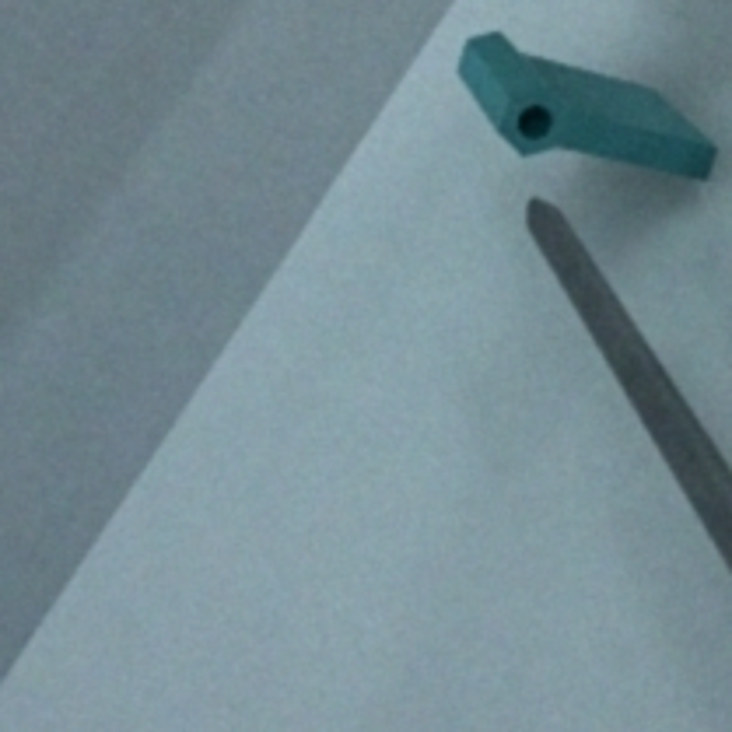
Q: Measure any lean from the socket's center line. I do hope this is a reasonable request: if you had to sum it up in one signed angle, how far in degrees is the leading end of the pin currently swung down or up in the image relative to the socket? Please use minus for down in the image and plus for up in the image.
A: +3°
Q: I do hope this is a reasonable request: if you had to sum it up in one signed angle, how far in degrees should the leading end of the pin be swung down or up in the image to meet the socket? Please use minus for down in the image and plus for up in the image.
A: -3°
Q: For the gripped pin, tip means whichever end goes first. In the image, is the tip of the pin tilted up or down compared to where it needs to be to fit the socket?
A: up
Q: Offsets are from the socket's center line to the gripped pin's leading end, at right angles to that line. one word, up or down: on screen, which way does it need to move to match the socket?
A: up
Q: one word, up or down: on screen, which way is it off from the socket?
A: down
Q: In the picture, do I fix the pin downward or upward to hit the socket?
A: Fix it upward in the picture.
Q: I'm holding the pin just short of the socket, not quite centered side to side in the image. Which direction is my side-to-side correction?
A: Rightward.
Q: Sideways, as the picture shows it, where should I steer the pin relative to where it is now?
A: Further right
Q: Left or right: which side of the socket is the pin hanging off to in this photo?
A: left
